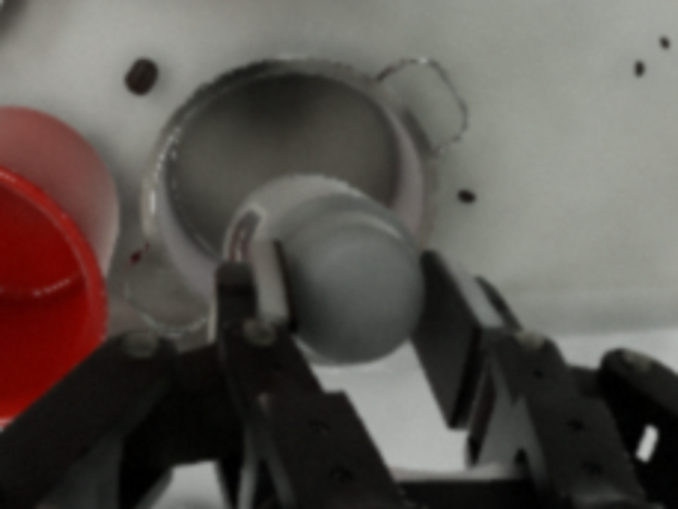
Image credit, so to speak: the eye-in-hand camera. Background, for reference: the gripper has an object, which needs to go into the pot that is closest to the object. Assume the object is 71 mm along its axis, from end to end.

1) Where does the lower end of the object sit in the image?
(306, 256)

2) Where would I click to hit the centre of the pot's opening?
(291, 207)

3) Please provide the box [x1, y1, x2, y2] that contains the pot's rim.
[153, 70, 425, 328]

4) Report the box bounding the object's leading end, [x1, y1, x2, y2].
[222, 172, 387, 337]

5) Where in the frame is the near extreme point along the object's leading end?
(282, 176)

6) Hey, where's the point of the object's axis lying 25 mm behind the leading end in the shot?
(321, 268)

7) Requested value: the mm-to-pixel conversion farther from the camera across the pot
2.9

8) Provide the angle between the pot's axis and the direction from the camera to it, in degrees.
22

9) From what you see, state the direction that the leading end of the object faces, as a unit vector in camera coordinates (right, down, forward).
[-0.07, -0.02, 1.00]

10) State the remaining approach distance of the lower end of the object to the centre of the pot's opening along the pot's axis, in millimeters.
Hard to tell at this size: roughly 20 to 47 mm. A closer look would settle it.

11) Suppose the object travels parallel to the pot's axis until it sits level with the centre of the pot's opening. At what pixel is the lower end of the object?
(293, 206)

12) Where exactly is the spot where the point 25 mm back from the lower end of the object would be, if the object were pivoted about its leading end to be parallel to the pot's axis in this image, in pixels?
(317, 297)

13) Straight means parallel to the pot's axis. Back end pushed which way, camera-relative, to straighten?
Away from the camera.

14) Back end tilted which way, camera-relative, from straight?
Toward the camera.

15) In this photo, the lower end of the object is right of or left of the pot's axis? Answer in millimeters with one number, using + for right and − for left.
0

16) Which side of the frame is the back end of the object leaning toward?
Right

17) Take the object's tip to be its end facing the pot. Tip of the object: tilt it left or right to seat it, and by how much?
Right by 7°
